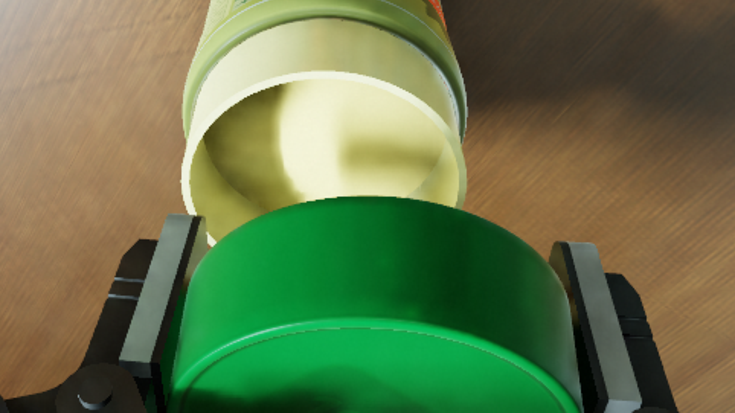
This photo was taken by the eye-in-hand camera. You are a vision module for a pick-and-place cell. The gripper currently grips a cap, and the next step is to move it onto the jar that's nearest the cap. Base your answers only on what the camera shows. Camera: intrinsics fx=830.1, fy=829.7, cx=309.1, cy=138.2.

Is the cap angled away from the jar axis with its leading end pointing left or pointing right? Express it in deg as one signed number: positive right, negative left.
3.7

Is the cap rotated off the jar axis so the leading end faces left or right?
right

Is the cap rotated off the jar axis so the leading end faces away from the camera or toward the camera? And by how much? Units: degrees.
toward, 4.6°

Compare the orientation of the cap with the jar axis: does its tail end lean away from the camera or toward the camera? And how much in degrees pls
away, 4.6°

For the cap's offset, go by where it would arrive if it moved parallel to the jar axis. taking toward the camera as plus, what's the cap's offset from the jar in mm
-0.9 mm

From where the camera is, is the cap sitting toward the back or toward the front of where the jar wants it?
back

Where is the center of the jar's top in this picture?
(323, 191)

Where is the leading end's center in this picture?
(374, 326)

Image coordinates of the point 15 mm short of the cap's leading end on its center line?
(371, 401)

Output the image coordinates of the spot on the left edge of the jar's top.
(181, 194)

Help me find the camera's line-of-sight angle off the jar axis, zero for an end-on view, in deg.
40.9°

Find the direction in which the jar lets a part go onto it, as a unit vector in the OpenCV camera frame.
[0.02, -0.61, 0.80]

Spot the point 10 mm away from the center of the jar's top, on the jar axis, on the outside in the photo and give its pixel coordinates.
(323, 222)

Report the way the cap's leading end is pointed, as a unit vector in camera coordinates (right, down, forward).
[0.08, -0.67, 0.74]

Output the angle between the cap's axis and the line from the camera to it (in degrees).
54.6°

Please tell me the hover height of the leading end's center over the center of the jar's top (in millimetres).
36.7 mm

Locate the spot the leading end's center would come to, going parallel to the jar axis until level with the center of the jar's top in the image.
(366, 193)

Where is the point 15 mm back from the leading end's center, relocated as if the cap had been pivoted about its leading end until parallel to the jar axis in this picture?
(377, 397)
